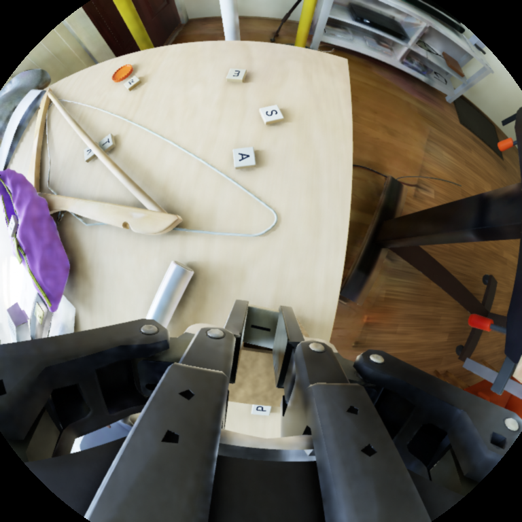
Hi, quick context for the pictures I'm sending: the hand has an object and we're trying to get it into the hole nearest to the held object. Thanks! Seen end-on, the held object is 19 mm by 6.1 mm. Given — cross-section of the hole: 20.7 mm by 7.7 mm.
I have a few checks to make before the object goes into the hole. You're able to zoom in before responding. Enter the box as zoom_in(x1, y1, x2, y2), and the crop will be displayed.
zoom_in(190, 280, 290, 380)
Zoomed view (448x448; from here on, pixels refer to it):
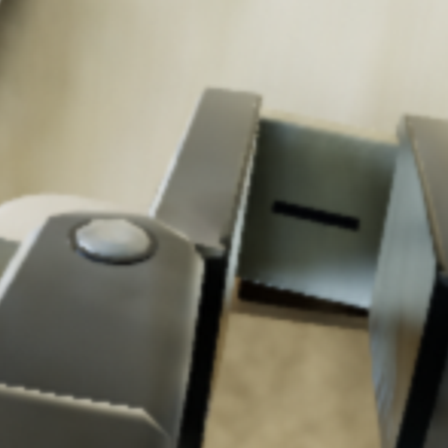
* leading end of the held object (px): (308, 286)
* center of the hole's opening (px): (327, 299)
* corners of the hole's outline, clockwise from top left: (240, 274), (410, 296), (418, 323), (236, 300)
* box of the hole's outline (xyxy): [236, 274, 418, 323]
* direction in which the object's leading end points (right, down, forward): [-0.16, 0.99, 0.00]
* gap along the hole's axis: 2 mm
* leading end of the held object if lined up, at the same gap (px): (330, 280)
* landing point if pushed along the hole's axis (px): (304, 305)
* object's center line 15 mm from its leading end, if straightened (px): (330, 161)
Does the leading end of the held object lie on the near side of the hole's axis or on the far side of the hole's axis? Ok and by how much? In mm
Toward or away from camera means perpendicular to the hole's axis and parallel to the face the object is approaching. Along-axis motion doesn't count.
near side, 3 mm
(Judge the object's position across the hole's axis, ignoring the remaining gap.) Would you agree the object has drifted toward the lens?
Yes
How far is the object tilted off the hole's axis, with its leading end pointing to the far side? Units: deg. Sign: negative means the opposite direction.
-1
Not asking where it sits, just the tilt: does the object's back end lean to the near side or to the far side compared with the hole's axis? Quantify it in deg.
far side, 1°
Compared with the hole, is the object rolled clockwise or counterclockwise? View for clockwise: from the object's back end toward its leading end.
clockwise
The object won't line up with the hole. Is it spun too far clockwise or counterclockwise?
It's spun 15° too far clockwise.
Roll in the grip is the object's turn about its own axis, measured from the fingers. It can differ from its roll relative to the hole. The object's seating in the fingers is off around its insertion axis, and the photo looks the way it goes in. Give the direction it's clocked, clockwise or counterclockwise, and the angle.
clockwise, 14°
